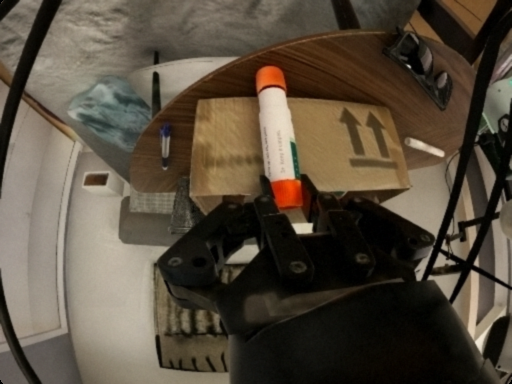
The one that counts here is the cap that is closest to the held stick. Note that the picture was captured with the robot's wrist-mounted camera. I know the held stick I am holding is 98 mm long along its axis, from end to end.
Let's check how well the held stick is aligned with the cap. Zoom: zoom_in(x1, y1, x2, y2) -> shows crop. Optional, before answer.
zoom_in(200, 40, 330, 170)
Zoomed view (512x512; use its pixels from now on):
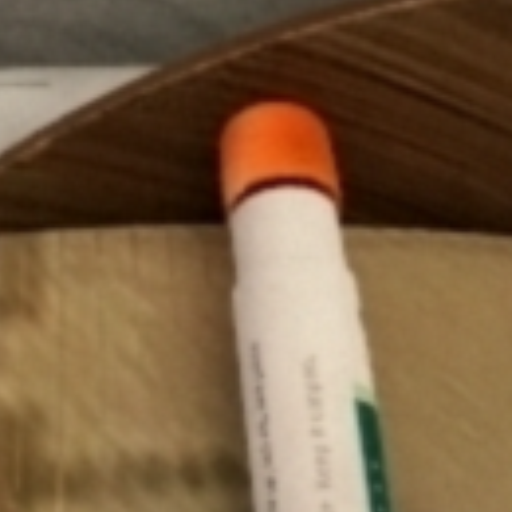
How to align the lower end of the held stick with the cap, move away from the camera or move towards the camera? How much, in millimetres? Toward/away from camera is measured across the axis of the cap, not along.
0.1 mm away
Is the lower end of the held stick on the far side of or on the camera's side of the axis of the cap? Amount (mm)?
0.1 mm to the camera's side
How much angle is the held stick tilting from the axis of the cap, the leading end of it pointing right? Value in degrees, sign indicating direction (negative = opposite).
-1
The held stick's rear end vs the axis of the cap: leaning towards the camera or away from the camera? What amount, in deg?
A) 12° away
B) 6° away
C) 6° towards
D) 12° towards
B
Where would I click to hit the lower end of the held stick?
x=283, y=218
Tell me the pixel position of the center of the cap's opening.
x=283, y=213
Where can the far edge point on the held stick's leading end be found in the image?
x=287, y=246
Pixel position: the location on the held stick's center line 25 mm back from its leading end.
x=297, y=313
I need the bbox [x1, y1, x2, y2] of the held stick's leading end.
[231, 187, 335, 247]
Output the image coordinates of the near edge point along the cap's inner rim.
x=278, y=176
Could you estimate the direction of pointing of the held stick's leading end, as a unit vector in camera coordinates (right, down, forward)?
[-0.09, -0.98, 0.18]
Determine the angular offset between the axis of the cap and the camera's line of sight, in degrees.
48
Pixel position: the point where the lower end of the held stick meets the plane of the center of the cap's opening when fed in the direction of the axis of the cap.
x=282, y=212
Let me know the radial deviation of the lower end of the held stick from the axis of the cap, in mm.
0.2
